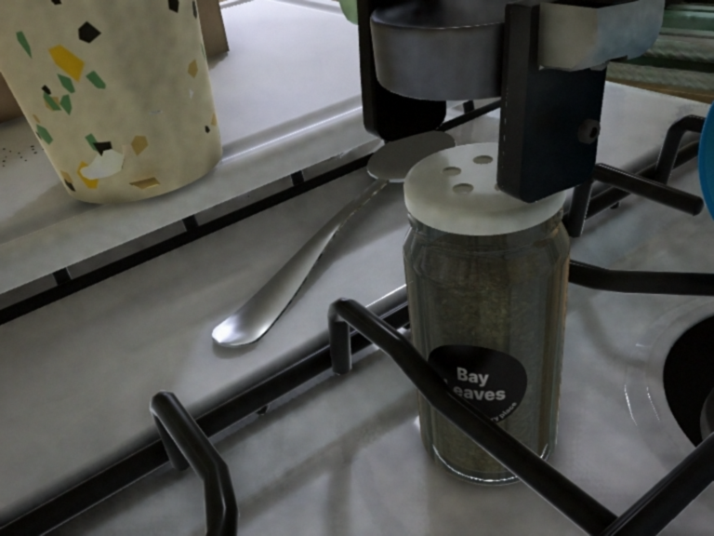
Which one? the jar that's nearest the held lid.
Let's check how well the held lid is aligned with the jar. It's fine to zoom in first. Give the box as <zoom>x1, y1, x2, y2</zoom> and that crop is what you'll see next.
<zoom>290, 0, 680, 390</zoom>
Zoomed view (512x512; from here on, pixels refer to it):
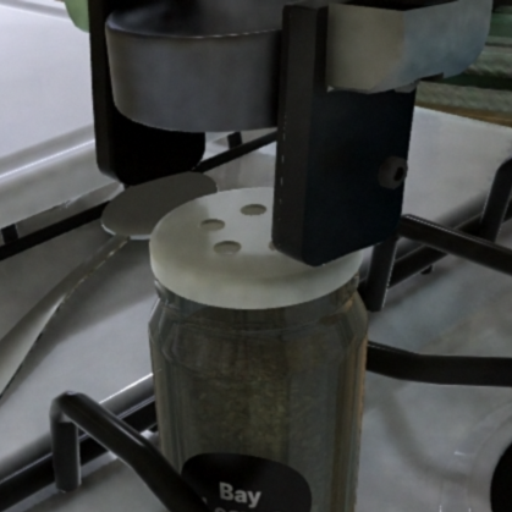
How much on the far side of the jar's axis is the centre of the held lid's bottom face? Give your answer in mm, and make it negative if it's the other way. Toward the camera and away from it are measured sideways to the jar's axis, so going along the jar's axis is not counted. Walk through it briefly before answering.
Leading end at (243, 87), jar at (254, 228)
Gap along the axis ≈ 27.2 mm
Pushed straight on, it lands at (247, 233)
Its miss has a component of 4.8 px toward the camera
Scale that way ≈ 2.45 px/mm
Offset = 4.8 / 2.45 = 2.0 mm
So: -2.0
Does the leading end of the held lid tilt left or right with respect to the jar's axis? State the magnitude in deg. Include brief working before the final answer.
Leading end at (243, 87)
10 mm back along its center line: (241, 26)
If it were straight, that would be at (241, 26)
The difference has a component of 0.9 px left
At about 6.32 px/mm, that's 0.9 / 6.32 = 0.1 mm
Its upper end leans asin(0.1 / 10) = 1° that way, so its leading end points right
So: 1° right
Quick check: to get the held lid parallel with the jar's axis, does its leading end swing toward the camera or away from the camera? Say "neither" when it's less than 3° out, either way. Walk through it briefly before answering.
Leading end at (243, 87)
10 mm back along its center line: (241, 26)
If it were straight, that would be at (241, 26)
The difference has a component of 0.2 px away from the camera
At about 1.64 px/mm, that's 0.2 / 1.64 = 0.1 mm
Its upper end leans asin(0.1 / 10) = 1° that way, so its leading end points toward the camera
So: neither
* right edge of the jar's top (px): (364, 223)
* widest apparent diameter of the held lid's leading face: 266 px
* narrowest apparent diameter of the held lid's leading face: 81 px
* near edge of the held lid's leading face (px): (244, 133)
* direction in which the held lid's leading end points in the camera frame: [0.14, 0.83, 0.54]
